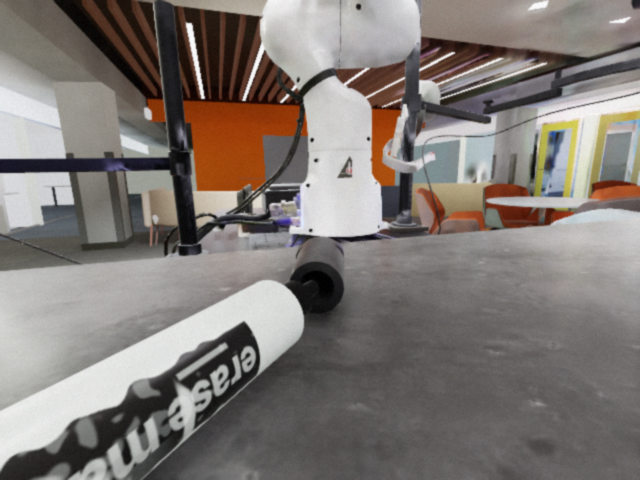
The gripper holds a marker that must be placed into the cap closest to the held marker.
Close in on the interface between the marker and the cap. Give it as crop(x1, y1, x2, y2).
crop(240, 220, 380, 360)
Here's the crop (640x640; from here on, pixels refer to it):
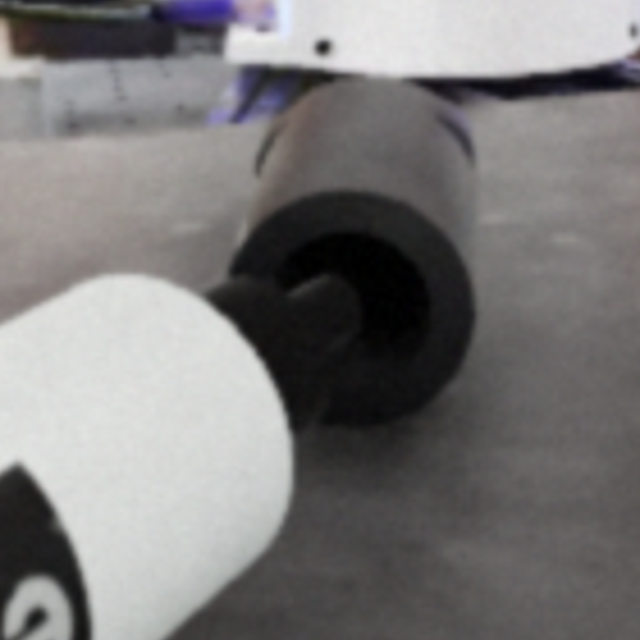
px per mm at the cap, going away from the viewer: 14.7

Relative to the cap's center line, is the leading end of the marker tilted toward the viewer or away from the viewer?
toward

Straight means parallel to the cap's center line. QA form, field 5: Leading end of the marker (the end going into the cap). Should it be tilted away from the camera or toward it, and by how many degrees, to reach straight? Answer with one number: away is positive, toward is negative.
4.5°
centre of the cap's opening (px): (348, 310)
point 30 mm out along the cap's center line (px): (307, 555)

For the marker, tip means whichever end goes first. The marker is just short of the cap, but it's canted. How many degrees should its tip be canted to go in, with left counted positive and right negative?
+23.9°
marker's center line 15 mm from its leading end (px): (217, 385)
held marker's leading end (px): (349, 296)
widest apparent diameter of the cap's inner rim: 165 px
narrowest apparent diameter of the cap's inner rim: 155 px
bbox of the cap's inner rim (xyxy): [266, 232, 430, 387]

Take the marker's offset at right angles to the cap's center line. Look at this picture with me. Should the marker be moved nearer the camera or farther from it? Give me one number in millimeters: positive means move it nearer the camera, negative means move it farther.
-2 mm
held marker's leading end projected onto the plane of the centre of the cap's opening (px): (351, 280)
